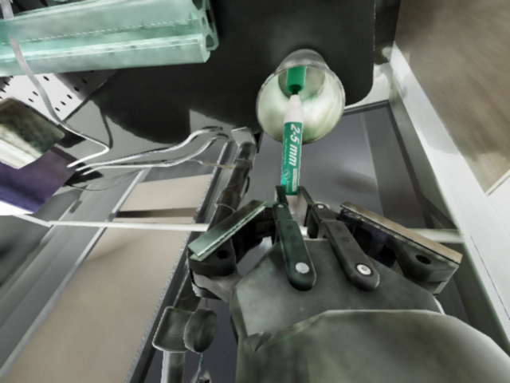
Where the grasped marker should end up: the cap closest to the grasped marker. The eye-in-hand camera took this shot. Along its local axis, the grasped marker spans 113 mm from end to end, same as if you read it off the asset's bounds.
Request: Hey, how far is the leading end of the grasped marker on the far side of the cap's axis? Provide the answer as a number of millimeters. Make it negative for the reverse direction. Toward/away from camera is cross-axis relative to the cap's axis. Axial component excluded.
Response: -4

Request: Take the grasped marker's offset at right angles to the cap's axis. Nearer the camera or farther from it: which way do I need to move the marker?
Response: Farther from it.
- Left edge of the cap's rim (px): [288, 88]
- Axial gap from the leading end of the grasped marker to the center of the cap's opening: 3 mm
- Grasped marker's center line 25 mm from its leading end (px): [292, 117]
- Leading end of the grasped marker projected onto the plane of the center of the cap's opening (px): [294, 85]
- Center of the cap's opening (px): [294, 88]
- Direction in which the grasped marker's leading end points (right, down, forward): [0.04, -0.99, -0.12]
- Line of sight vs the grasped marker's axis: 67°

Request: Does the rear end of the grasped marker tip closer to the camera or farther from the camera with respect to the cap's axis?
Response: Farther

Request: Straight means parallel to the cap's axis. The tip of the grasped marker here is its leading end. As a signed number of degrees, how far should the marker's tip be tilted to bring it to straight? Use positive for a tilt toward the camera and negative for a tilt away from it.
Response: -7°
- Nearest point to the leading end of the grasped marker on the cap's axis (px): [294, 91]
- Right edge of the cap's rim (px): [301, 87]
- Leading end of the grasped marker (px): [294, 88]
